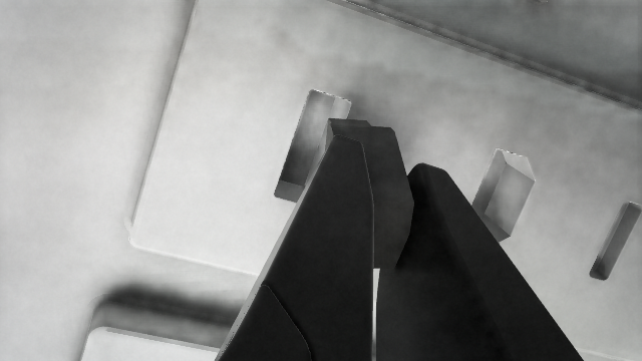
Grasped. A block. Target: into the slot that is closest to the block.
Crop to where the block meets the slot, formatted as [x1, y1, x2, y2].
[160, 81, 440, 361]
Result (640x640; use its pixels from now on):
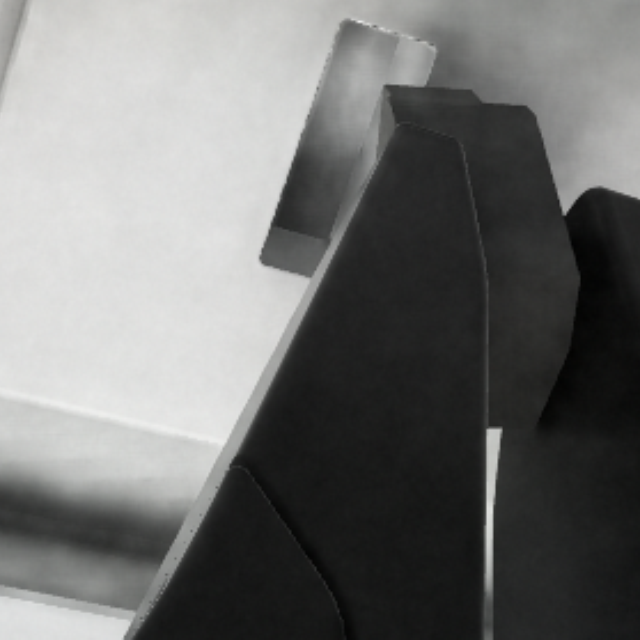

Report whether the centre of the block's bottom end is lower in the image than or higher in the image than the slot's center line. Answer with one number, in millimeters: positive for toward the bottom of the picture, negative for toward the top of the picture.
3.4

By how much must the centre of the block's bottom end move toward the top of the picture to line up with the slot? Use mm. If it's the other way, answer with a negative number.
3.4

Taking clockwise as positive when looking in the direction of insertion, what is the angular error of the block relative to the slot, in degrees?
-14°

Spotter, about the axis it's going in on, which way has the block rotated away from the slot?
Counterclockwise

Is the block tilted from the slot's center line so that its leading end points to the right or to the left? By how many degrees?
right, 2°

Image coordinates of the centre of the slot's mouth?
(347, 156)

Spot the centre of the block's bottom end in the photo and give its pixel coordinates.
(414, 209)

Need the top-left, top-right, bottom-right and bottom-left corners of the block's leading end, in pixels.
(383, 84), (472, 89), (443, 326), (358, 323)

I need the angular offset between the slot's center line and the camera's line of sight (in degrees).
19°

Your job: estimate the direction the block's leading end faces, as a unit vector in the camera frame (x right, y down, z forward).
[-0.14, -0.33, 0.93]
